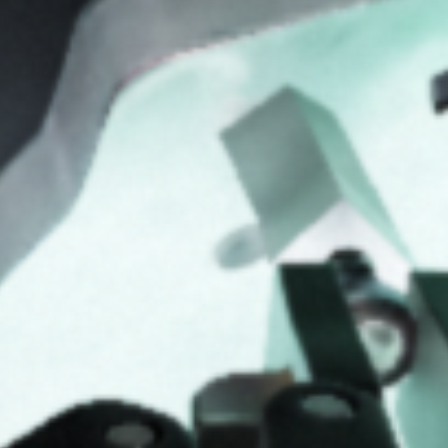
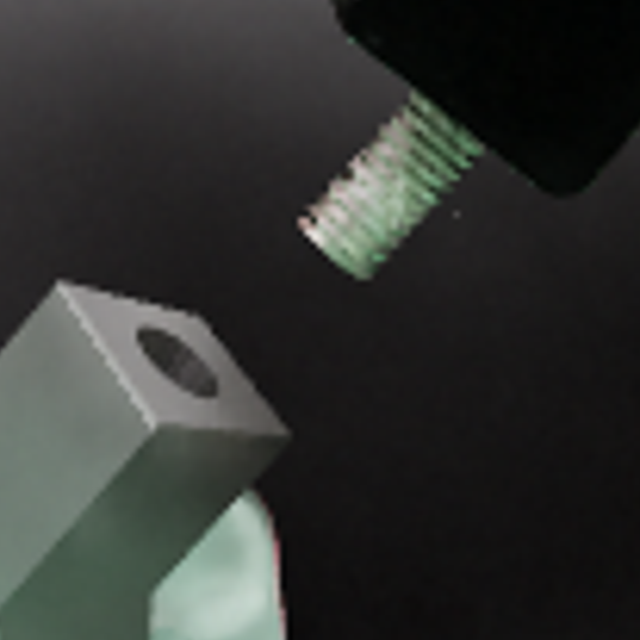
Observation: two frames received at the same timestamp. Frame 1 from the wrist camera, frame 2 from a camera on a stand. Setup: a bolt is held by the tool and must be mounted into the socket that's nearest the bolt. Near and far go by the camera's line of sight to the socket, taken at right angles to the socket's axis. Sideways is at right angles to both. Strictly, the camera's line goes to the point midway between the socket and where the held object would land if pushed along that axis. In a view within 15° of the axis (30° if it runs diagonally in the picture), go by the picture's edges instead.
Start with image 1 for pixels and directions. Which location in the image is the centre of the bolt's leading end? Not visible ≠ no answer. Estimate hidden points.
(349, 281)
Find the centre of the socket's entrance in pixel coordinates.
(348, 273)
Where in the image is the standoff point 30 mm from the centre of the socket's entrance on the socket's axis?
(380, 354)
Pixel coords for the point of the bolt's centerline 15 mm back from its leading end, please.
(364, 320)
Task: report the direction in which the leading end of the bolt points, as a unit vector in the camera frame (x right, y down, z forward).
[0.02, -0.25, 0.97]
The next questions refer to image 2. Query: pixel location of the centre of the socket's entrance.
(178, 361)
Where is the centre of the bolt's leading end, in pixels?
(334, 249)
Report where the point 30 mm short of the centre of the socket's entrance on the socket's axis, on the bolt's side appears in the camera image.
(425, 74)
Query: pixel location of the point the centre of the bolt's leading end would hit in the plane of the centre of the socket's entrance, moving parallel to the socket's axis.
(220, 380)
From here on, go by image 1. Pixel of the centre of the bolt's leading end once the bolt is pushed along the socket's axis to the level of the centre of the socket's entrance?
(336, 246)
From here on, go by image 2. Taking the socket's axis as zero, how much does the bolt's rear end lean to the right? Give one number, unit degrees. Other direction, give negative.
+1
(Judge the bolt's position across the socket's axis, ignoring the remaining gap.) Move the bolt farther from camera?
No
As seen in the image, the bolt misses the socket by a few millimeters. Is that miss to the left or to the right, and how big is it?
To the right, 4 mm
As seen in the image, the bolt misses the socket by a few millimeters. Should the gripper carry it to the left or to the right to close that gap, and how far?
To the left, 4 mm
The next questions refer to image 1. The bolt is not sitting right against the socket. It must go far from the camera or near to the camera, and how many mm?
Far from the camera, by 5 mm.
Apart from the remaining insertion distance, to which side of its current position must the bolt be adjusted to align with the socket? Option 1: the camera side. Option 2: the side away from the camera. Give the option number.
2
